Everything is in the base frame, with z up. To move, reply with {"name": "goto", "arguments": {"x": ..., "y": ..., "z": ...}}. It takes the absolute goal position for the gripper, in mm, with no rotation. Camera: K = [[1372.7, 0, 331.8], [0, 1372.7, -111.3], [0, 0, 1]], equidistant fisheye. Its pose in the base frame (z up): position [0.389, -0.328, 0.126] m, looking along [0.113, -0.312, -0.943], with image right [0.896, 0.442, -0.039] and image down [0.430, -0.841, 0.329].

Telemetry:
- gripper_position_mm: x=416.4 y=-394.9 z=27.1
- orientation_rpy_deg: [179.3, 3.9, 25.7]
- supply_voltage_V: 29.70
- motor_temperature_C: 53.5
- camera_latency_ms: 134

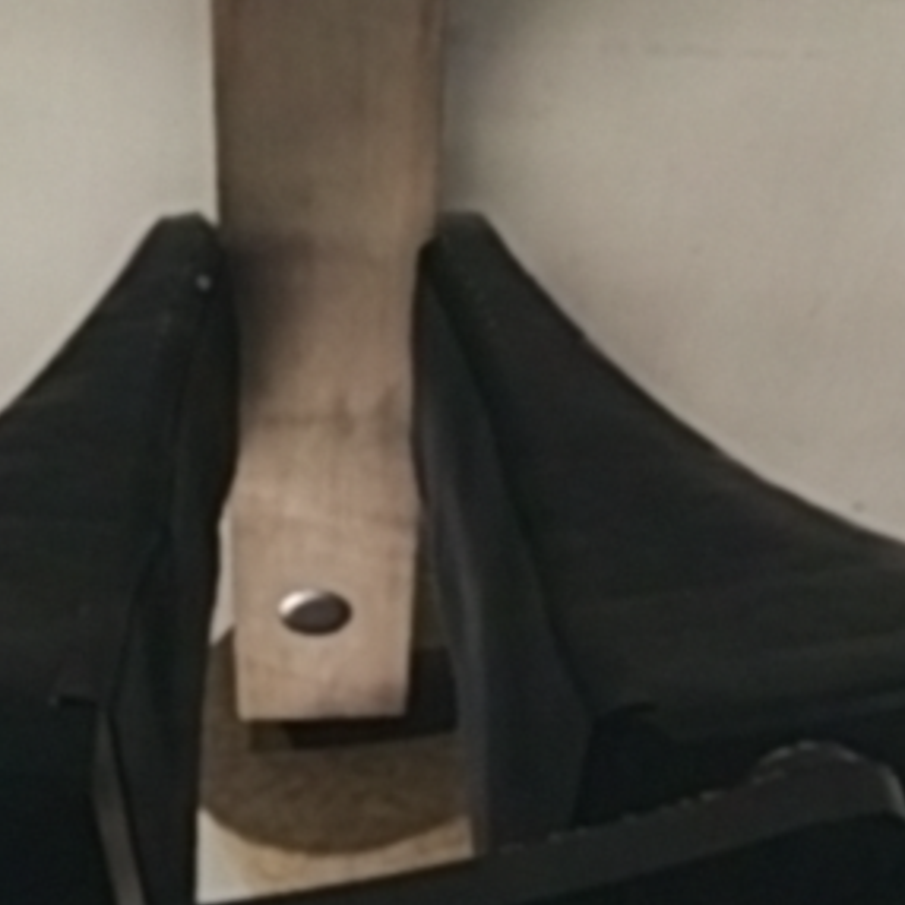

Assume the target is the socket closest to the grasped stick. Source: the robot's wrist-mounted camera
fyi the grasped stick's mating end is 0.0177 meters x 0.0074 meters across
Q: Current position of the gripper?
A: x=416.4 y=-394.9 z=27.1

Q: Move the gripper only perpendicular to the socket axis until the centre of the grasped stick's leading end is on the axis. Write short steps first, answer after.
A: Now at x=416.4 y=-394.9 z=27.1
Move by x=1.7 y=1.5 z=-2.4
x: 416.4 + 1.7 = 418.1
y: -394.9 + 1.5 = -393.4
z: 27.1 - 2.4 = 24.7
=> {"name": "goto", "arguments": {"x": 418.1, "y": -393.4, "z": 24.7}}
